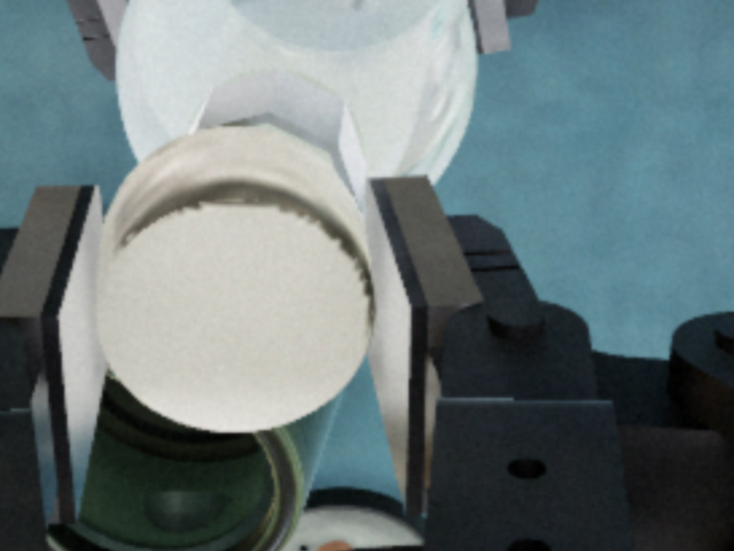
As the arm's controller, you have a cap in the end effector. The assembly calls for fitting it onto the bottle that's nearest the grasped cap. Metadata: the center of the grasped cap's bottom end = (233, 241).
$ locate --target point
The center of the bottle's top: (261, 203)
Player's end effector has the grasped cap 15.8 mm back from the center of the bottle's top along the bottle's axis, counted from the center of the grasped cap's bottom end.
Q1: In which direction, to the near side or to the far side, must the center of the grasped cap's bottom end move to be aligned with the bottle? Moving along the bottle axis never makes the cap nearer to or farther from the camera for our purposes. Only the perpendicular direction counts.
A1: Far side
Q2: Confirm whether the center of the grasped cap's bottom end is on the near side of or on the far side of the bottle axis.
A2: Near side
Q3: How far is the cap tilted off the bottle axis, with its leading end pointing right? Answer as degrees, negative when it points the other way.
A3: -8
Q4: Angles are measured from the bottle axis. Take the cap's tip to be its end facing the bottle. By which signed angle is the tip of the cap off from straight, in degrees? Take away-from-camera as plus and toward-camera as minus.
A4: +3°
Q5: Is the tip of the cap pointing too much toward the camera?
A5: No
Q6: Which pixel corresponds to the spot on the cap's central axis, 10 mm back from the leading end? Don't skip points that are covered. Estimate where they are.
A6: (234, 282)
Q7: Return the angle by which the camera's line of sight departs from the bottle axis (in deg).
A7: 27
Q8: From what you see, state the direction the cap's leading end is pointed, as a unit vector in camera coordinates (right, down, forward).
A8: [-0.02, -0.27, 0.96]
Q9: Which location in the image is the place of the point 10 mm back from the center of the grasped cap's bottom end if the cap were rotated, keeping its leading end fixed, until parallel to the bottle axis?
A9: (221, 282)
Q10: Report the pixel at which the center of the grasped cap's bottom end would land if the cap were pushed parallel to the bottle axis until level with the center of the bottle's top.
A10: (249, 183)
